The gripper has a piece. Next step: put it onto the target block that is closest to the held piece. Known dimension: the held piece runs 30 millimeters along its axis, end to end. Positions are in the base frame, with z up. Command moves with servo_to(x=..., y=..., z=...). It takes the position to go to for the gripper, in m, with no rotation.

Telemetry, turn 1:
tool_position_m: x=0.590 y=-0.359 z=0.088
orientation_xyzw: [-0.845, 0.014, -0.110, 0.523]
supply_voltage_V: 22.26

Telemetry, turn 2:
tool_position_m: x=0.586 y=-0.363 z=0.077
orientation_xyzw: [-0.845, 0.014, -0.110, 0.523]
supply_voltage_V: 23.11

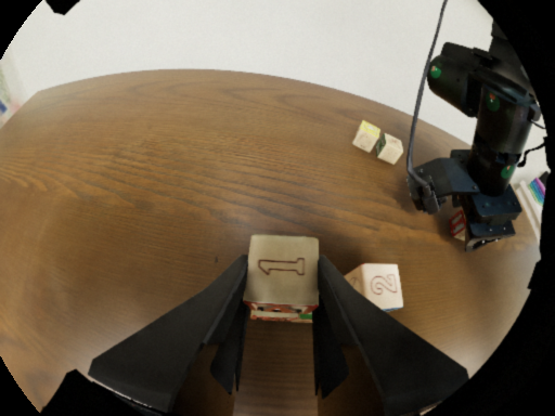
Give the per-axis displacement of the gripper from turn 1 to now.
x=-0.004 y=-0.004 z=-0.011

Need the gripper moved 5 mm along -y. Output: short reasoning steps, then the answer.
Now at x=0.586 y=-0.363 z=0.077
Move by x=0.000 y=-0.005 z=0.000
x: 0.586 + 0.000 = 0.586
y: -0.363 - 0.005 = -0.368
z: 0.077 + 0.000 = 0.077
Answer: servo_to(x=0.586, y=-0.368, z=0.077)
